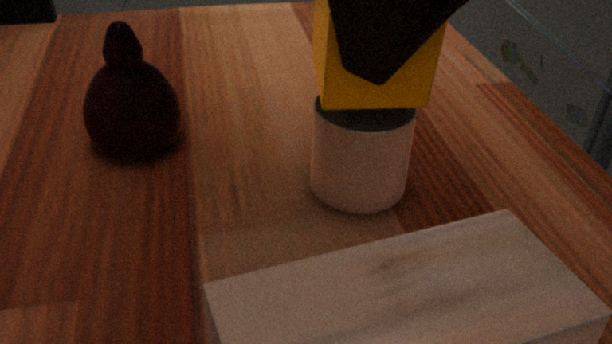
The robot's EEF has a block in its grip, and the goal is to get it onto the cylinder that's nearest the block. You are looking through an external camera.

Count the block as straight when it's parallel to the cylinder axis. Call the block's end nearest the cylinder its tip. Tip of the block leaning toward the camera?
No

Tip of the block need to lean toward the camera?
Yes

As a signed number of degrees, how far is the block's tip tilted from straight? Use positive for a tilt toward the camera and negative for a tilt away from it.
-9°

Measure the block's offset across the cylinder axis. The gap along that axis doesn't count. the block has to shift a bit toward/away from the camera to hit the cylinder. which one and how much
toward, 2.3 mm

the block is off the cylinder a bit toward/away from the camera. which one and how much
away, 2.3 mm

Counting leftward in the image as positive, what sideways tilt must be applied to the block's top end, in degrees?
2°

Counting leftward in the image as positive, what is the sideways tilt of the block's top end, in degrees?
-2°
